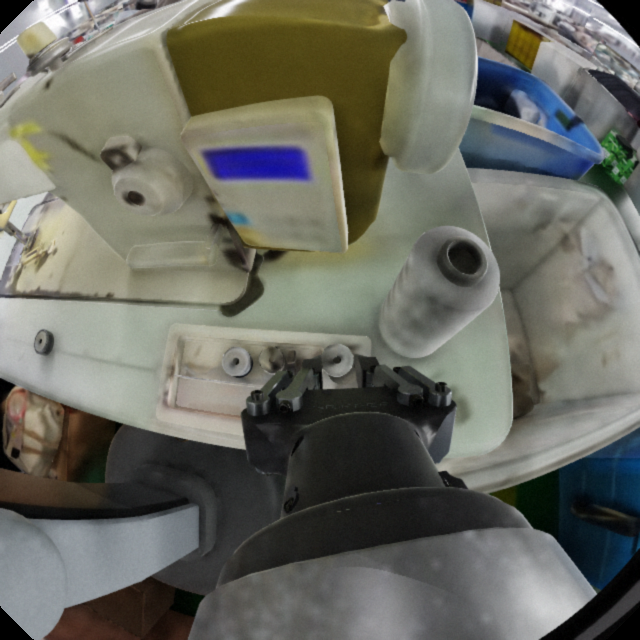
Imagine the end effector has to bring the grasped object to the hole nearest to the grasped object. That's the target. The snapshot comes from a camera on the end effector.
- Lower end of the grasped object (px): (336, 361)
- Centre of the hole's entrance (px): (343, 368)
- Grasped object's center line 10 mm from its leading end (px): (337, 359)
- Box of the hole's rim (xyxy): [326, 351, 360, 384]
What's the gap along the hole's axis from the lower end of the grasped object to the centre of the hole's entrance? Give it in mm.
Hard to tell from nearly end-on: roughly 0 to 22 mm. A side view would settle it.
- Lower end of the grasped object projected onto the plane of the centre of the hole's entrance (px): (336, 361)
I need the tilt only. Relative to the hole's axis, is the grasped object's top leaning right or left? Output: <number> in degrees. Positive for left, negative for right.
-0.3
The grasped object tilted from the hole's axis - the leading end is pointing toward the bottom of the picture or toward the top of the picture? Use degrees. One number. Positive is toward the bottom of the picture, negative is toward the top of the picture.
-5.6
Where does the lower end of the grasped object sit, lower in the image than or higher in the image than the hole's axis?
Higher
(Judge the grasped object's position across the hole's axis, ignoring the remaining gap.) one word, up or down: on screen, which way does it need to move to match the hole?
down
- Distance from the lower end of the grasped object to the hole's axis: 8 mm
